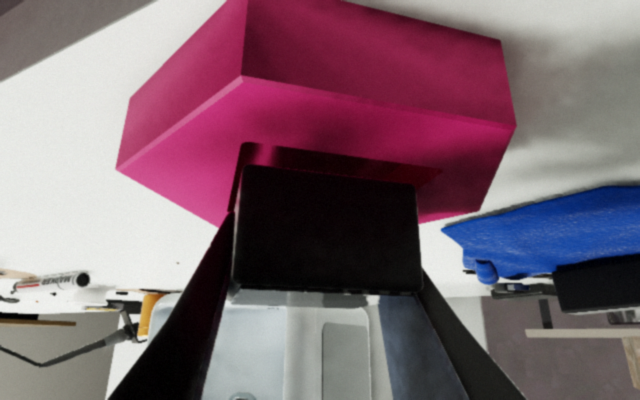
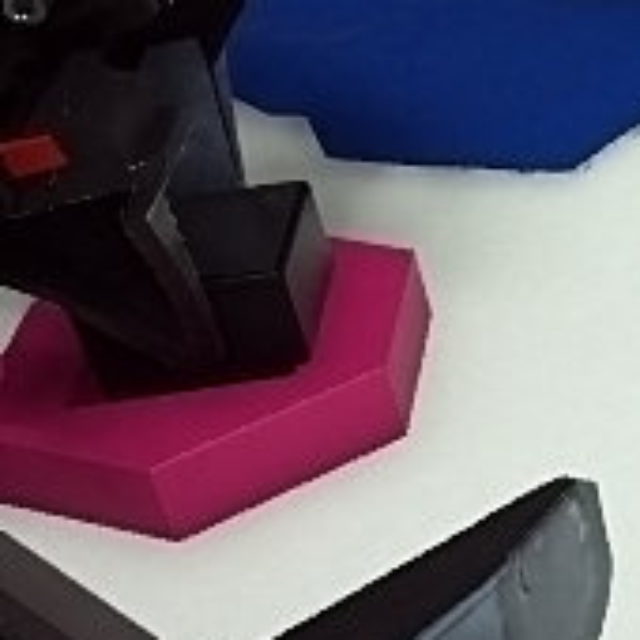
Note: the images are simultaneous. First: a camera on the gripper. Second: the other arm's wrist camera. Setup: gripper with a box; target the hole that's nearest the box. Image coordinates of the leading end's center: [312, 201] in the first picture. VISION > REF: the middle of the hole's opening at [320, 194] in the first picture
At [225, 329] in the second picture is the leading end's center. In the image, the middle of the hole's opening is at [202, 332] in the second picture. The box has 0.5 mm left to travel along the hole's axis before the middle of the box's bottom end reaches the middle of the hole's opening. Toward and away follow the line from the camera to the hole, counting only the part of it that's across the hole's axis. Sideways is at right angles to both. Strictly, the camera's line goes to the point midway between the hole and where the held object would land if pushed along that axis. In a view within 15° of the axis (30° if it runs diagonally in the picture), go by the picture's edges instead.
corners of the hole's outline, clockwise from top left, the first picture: [241, 140], [446, 169], [365, 225], [226, 212]
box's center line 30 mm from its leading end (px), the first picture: [310, 297]
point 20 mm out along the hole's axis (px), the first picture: [319, 258]
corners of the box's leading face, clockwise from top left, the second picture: [144, 294], [337, 266], [311, 366], [100, 399]
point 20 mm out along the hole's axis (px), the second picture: [180, 272]
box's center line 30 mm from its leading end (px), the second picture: [192, 237]
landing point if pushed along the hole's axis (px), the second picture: [226, 331]
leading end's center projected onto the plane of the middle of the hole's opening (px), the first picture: [312, 200]
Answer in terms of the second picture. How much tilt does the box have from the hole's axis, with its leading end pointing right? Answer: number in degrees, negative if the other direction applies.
0
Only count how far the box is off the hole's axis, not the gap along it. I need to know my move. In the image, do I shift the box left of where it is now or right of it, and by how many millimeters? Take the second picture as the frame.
Left of it, 5.3 mm
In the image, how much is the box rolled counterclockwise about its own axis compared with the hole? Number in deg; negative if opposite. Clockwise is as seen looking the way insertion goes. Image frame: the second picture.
1
